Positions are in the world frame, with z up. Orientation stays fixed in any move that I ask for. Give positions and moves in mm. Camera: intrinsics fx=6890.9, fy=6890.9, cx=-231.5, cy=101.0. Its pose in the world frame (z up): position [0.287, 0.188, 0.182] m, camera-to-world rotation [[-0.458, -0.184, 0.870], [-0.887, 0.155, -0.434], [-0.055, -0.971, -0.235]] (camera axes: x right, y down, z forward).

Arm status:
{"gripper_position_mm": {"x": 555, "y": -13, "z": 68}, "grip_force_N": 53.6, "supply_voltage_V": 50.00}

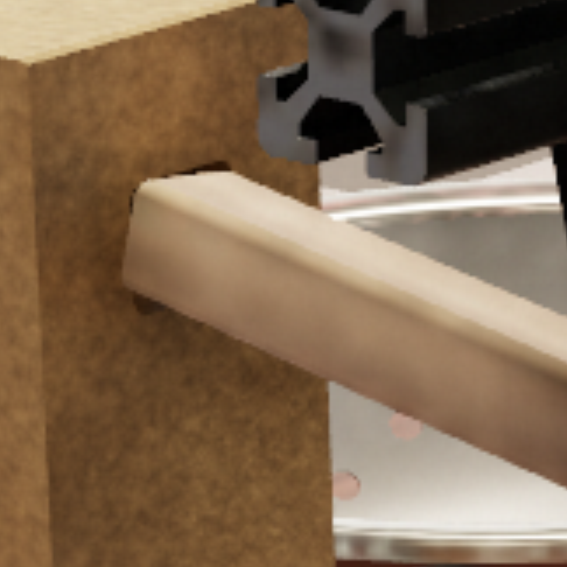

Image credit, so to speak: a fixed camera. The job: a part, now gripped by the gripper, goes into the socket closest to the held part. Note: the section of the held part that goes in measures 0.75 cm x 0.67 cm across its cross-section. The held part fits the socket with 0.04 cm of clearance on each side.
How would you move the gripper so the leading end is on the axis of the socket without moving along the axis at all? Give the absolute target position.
{"x": 556, "y": -15, "z": 67}
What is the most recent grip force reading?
53.6 N
